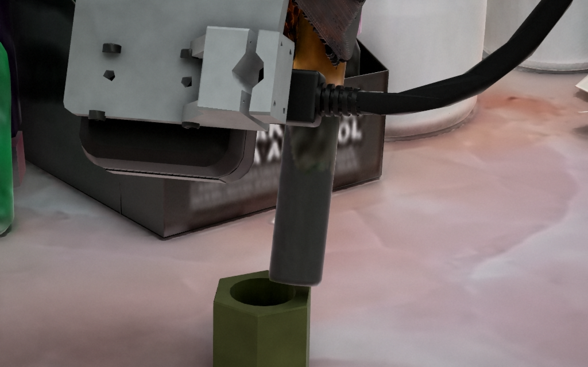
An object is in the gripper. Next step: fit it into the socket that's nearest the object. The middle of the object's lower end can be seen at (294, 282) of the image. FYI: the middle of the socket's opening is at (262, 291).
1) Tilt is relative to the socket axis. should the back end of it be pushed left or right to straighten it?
left
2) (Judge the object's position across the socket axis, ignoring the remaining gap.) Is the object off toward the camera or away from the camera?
toward the camera
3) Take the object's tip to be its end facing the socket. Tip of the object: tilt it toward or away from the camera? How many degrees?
Away, 19°
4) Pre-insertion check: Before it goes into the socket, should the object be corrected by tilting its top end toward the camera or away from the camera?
Its top end should be tilted 19° toward the camera.
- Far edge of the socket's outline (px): (263, 277)
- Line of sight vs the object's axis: 84°
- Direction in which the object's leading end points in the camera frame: [-0.11, 0.99, 0.06]
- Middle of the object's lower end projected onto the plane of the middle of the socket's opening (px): (294, 296)
